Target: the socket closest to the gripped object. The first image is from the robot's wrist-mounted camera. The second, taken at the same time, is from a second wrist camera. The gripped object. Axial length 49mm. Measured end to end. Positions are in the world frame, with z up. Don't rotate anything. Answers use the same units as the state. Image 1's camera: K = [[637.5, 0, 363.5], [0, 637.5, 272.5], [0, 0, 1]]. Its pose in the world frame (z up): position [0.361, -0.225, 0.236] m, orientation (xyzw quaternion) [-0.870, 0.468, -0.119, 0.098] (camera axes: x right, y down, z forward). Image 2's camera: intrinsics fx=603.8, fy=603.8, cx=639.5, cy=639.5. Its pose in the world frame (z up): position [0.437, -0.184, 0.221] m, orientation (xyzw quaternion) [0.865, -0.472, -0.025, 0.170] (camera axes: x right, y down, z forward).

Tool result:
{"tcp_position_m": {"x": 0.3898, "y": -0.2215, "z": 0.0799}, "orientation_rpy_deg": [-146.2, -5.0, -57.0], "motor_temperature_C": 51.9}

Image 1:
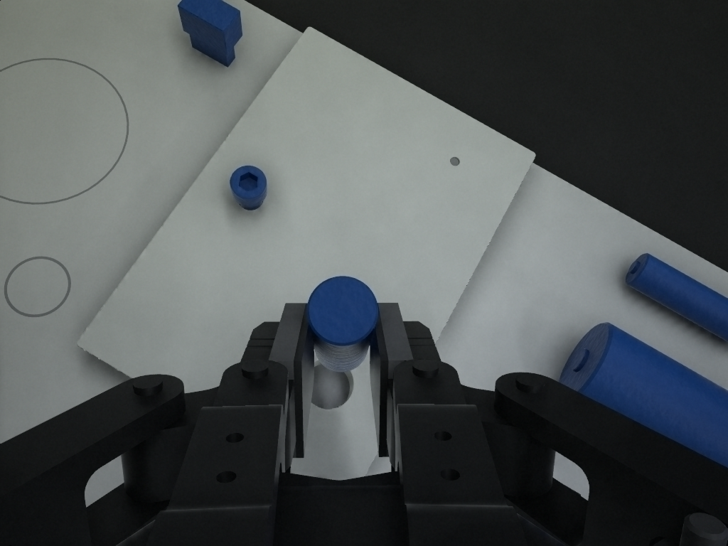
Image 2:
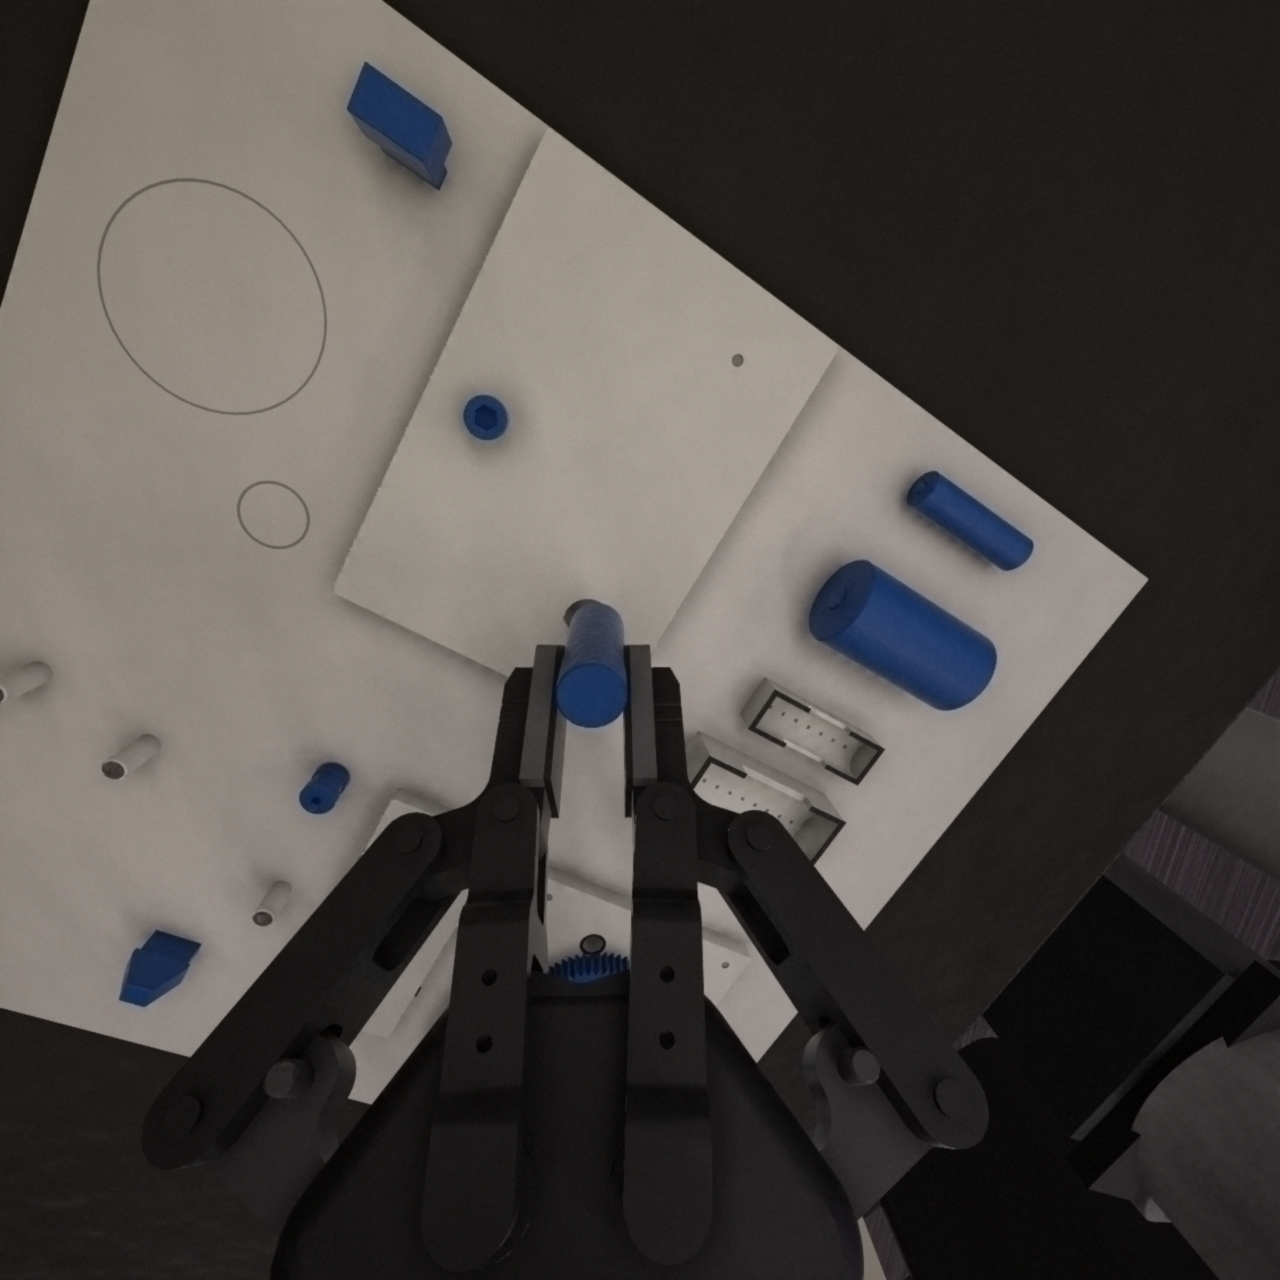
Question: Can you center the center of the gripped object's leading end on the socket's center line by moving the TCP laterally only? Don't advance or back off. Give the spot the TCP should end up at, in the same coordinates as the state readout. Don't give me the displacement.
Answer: {"x": 0.3824, "y": -0.2241, "z": 0.0799}

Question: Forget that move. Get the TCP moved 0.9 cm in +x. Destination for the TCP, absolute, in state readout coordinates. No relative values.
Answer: {"x": 0.3988, "y": -0.2215, "z": 0.0799}

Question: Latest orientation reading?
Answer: [-146.2, -5.0, -57.0]
